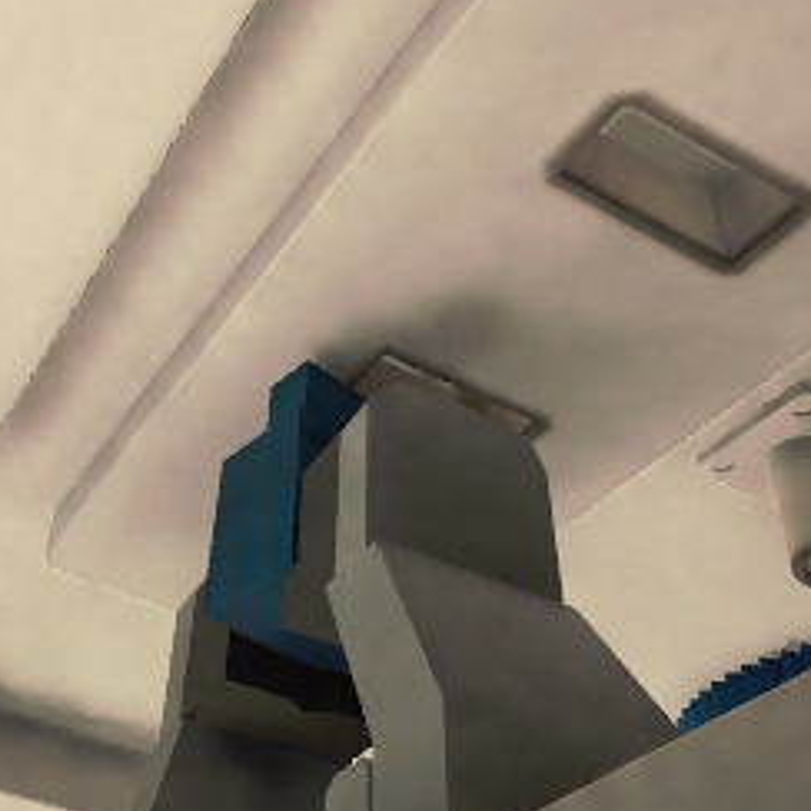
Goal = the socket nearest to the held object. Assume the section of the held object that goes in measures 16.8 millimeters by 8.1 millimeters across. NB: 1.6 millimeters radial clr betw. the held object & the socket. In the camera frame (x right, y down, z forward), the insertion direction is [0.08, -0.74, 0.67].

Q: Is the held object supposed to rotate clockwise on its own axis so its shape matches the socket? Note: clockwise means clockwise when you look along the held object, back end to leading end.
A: No
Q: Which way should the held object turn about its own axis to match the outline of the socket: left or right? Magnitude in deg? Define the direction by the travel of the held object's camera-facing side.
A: Left, 11 degrees
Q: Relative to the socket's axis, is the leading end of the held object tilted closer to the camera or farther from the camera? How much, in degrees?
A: 0 degrees
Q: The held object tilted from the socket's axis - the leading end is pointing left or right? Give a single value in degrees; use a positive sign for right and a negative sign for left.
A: 0
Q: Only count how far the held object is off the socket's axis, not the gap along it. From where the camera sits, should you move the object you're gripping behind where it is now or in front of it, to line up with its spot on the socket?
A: Behind
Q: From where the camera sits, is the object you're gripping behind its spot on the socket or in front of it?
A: In front
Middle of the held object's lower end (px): [342, 416]
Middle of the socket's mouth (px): [433, 420]
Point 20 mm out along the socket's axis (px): [437, 576]
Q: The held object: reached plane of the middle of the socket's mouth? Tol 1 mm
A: No
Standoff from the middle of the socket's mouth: 4 mm
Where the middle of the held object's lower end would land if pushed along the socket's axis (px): [343, 390]
